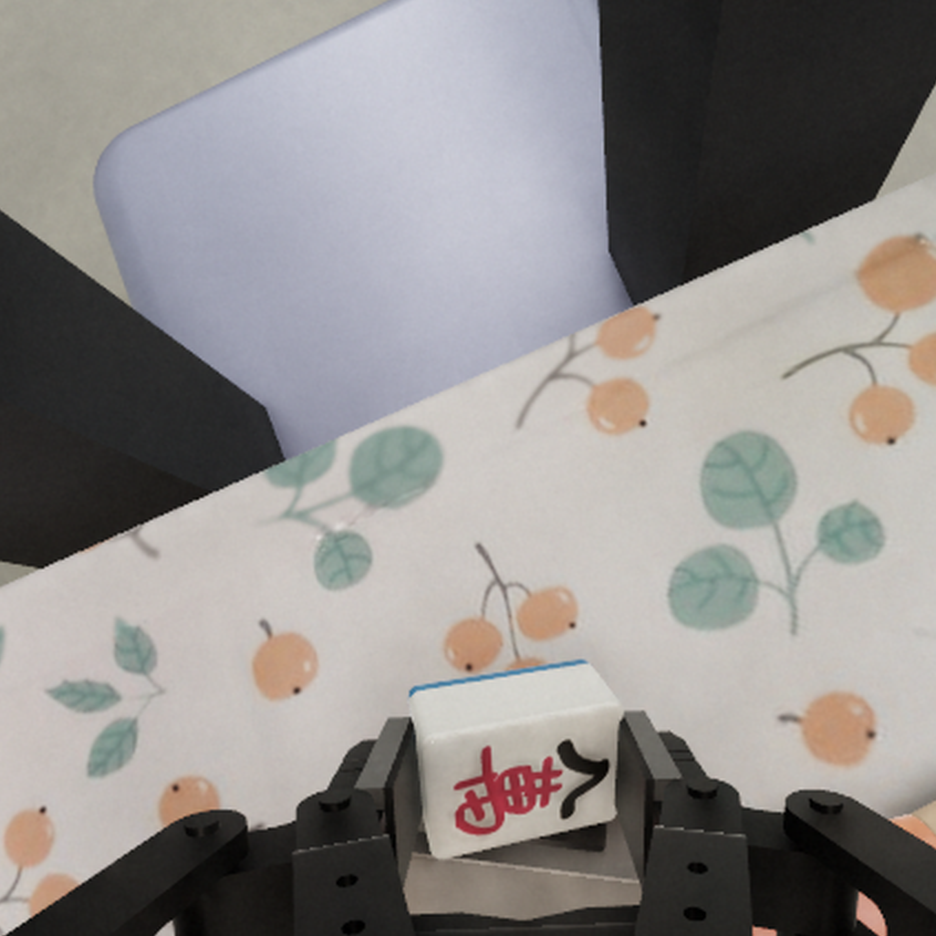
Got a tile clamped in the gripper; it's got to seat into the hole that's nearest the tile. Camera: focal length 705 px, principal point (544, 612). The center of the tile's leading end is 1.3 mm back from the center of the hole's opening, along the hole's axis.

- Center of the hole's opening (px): (515, 807)
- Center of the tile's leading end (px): (516, 810)
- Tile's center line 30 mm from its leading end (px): (514, 702)
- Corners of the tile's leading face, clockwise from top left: (418, 800), (584, 765), (618, 822), (434, 864)
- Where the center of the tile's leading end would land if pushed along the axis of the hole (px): (516, 815)
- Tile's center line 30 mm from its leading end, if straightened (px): (517, 701)

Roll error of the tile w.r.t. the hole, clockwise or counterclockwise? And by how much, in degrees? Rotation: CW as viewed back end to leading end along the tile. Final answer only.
Counterclockwise, 26°

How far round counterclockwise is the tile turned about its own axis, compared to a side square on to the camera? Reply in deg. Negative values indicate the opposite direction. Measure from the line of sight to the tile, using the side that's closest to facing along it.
+15

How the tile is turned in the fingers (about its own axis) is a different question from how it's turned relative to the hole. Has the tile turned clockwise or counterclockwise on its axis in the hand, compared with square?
Counterclockwise

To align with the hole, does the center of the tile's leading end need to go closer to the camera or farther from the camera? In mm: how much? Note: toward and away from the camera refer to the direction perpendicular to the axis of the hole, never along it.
Farther, 3 mm

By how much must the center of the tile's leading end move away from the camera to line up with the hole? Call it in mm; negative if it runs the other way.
+3

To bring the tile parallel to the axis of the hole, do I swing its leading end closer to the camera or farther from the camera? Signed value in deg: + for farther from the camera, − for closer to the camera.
-1

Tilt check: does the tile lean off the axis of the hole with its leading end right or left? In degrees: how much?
Right, 1°
